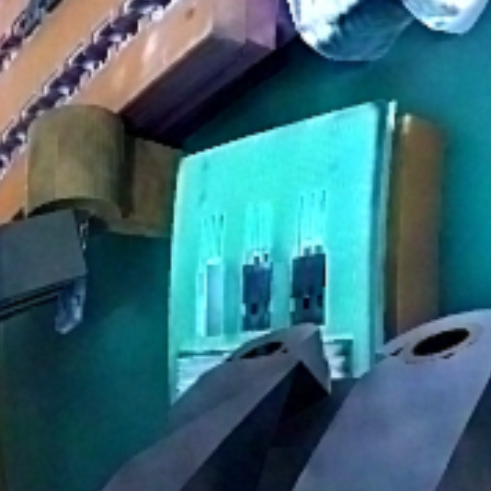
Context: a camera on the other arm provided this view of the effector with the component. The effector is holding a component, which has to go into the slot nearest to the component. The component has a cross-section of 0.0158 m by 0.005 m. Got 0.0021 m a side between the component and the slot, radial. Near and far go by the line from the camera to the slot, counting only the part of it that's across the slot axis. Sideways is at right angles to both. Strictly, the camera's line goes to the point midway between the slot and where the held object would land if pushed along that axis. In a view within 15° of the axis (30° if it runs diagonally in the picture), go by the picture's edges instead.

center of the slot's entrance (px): (73, 219)
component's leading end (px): (82, 224)
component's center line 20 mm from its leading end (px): (73, 279)
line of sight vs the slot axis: 69 deg
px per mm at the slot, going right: 2.4
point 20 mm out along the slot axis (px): (74, 275)
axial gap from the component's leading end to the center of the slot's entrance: 2.7 mm
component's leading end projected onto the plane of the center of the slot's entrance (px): (82, 217)
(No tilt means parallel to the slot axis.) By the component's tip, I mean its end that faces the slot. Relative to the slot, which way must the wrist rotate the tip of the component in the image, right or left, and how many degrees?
Left, 12 degrees
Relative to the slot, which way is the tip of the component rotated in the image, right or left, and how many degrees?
Right, 12 degrees
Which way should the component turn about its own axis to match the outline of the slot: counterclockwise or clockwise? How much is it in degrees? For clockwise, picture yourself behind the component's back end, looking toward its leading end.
Can't tell exactly from this view: somewhere between 20 deg clockwise and 14 deg counterclockwise. I'd look again from closer, or from another side.
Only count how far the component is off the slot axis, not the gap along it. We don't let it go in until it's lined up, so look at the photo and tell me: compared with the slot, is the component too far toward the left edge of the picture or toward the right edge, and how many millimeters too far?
Toward the right edge, 4.0 mm
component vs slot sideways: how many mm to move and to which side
4.0 mm, left
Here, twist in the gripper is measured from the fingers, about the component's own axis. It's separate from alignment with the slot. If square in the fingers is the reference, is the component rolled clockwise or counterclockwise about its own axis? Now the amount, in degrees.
Hard to tell from this view: somewhere between 14 deg clockwise and 21 deg counterclockwise. A closer look or another angle would help.
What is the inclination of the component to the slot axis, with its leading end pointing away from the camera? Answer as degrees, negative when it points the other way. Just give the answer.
+4
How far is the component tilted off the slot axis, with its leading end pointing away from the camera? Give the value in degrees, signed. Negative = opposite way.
+4
